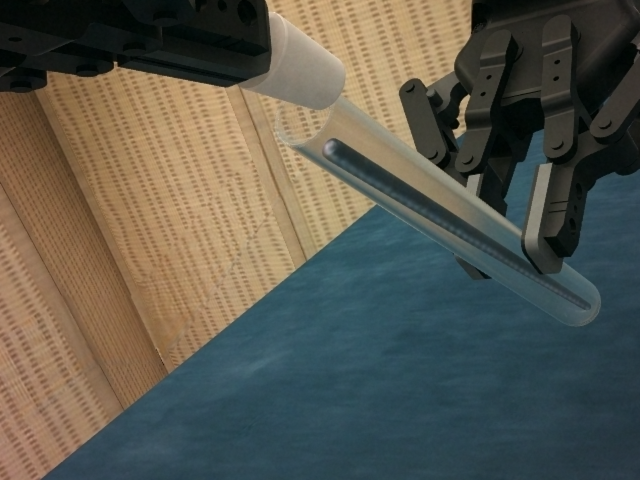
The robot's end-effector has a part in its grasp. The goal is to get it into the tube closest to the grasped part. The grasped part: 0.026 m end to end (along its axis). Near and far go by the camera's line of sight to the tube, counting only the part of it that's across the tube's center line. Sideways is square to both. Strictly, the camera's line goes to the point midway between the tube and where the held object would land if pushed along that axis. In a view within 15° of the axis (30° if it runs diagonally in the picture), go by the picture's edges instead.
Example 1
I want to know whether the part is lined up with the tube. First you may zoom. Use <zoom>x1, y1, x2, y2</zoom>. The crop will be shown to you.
<zoom>280, 0, 470, 190</zoom>
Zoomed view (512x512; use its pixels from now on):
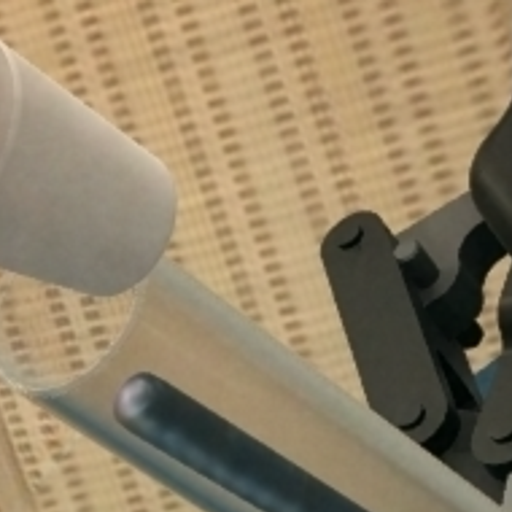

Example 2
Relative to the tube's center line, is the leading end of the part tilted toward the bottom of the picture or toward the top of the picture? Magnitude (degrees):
8° up

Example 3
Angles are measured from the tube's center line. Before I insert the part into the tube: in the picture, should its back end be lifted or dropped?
Lifted

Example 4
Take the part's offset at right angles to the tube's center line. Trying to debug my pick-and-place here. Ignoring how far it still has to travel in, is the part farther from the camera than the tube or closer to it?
Closer

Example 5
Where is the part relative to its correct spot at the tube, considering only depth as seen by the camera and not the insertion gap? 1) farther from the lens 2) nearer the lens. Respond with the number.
2

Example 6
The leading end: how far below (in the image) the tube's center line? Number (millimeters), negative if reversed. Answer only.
-10.0

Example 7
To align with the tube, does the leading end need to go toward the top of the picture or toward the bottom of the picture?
down

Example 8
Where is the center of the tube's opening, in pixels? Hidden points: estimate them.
(61, 303)

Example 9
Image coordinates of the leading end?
(125, 227)

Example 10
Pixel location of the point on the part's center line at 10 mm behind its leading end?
(56, 193)

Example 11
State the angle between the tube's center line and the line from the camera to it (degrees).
48

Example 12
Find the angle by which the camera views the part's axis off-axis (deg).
50

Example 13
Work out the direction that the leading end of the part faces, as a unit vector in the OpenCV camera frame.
[0.69, 0.23, 0.69]

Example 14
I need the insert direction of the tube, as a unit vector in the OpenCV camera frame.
[0.59, 0.34, 0.73]

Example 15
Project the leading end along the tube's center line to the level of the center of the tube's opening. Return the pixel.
(156, 251)

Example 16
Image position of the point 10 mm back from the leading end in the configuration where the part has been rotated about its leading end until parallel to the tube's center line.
(65, 181)
